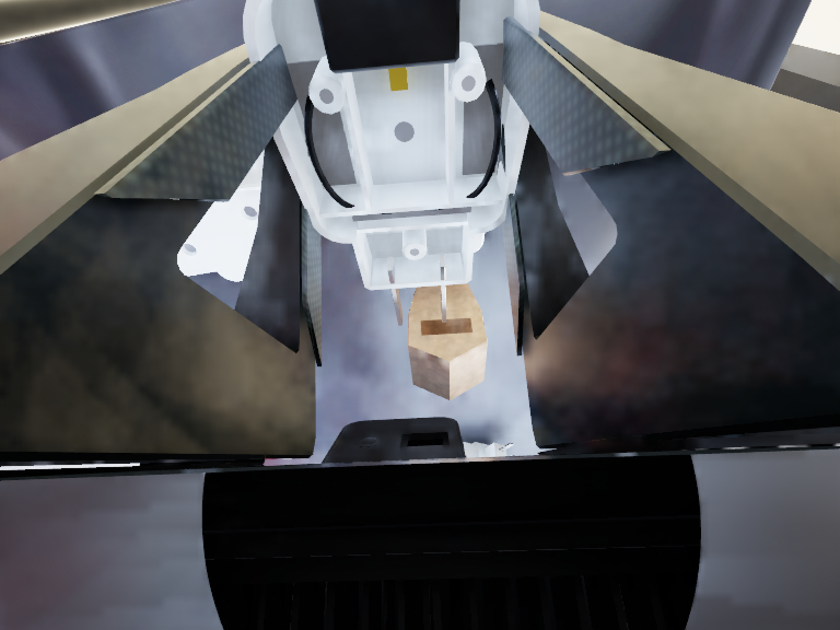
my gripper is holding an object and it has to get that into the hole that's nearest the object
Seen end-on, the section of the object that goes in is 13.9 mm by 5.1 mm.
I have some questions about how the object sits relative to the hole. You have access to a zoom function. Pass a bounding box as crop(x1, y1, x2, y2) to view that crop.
crop(280, 140, 500, 360)
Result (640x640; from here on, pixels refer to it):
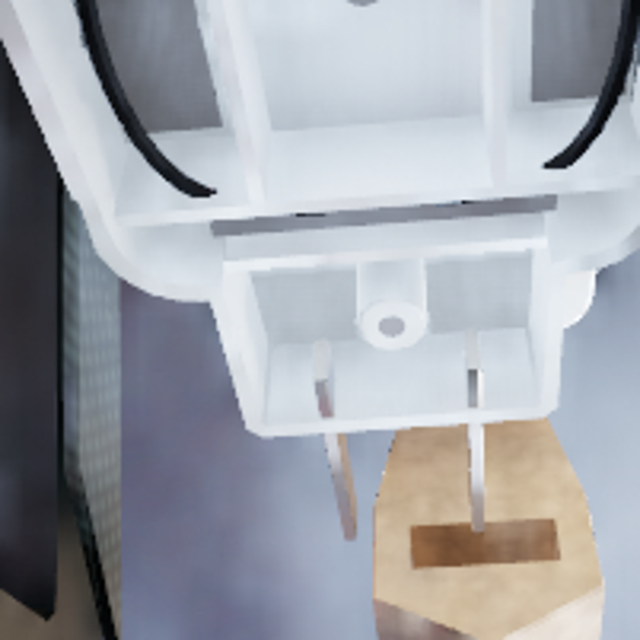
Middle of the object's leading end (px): [413, 517]
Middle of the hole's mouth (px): [483, 543]
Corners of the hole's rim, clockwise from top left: [408, 526], [554, 517], [561, 560], [409, 569]

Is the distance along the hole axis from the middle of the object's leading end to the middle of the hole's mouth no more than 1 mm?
Yes
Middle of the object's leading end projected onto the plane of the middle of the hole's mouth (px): [414, 524]
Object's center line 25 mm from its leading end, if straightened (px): [395, 307]

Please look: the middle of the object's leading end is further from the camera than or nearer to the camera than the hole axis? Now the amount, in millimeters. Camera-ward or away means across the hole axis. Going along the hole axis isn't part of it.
3.0 mm further

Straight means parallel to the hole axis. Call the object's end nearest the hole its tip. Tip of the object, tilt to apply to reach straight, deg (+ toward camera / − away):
7°
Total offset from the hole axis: 7.4 mm
